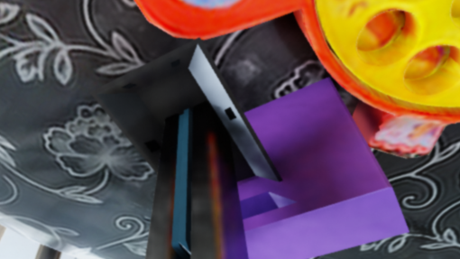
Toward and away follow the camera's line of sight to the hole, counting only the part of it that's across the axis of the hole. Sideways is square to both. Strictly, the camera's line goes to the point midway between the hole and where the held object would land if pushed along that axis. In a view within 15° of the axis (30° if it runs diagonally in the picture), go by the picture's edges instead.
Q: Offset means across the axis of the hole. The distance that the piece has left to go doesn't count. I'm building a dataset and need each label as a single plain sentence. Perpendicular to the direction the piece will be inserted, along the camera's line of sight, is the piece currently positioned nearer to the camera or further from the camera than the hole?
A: It is positioned further from the camera.
